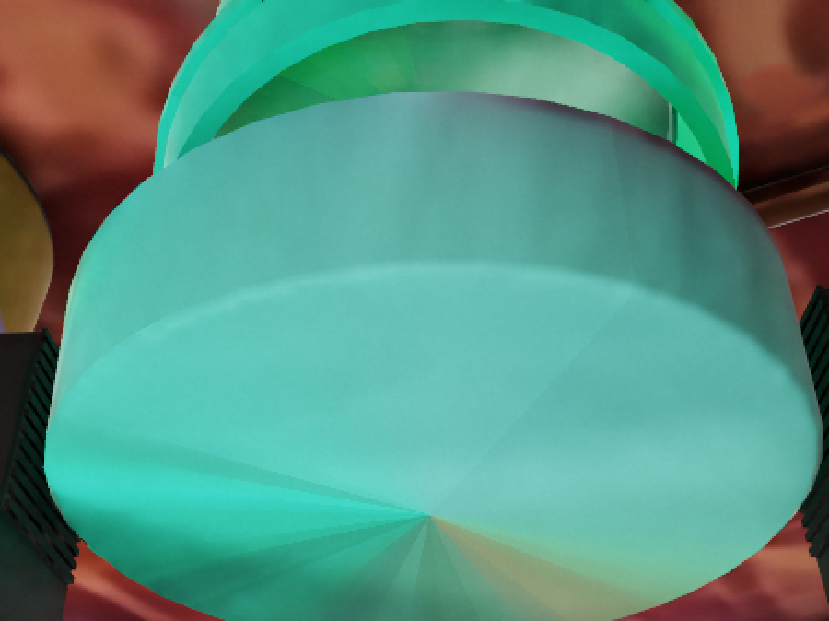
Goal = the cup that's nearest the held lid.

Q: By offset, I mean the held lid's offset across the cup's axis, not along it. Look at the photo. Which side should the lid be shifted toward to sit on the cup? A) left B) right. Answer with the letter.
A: B
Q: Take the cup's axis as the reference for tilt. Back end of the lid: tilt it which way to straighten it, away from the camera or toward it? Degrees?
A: Toward the camera, 9°
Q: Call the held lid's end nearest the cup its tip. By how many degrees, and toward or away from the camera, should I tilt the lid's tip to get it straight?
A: 9 degrees, away from the camera.
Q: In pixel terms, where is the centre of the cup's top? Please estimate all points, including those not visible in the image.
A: [446, 268]
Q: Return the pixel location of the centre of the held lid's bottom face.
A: [424, 369]
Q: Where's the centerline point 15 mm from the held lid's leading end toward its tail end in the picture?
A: [429, 510]
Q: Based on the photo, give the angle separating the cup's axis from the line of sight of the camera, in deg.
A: 40 degrees
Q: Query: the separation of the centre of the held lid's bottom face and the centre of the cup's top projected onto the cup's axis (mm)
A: 14 mm
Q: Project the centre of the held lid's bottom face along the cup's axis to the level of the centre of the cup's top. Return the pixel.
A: [421, 272]
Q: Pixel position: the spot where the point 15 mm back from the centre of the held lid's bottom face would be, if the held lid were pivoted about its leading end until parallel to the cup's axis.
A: [428, 496]
